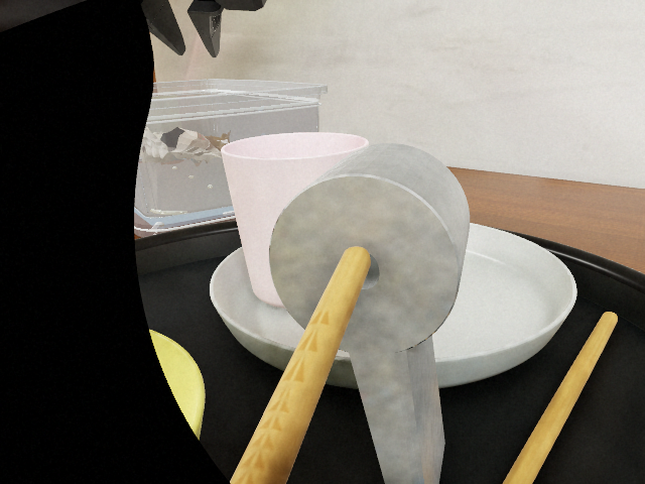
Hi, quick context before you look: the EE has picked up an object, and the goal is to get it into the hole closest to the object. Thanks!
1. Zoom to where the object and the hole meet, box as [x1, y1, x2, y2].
[320, 210, 440, 330]
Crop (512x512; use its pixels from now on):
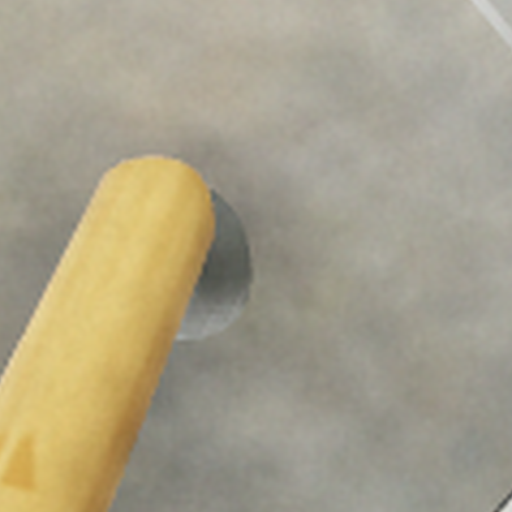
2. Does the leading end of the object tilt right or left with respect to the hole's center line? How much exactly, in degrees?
Left, 0.6 deg
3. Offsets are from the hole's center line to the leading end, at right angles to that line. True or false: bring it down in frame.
True
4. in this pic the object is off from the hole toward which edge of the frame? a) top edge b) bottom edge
a
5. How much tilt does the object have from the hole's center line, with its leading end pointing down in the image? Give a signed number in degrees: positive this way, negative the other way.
-10.1
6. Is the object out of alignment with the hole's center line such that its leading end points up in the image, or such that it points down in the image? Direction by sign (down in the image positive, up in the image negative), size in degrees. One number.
-10.1
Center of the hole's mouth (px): (164, 259)
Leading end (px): (161, 199)
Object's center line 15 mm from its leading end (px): (95, 348)
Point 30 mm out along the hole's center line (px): (13, 505)
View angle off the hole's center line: 26.7 deg
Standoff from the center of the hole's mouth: 1 mm
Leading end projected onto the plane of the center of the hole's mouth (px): (163, 196)
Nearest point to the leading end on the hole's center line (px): (162, 263)
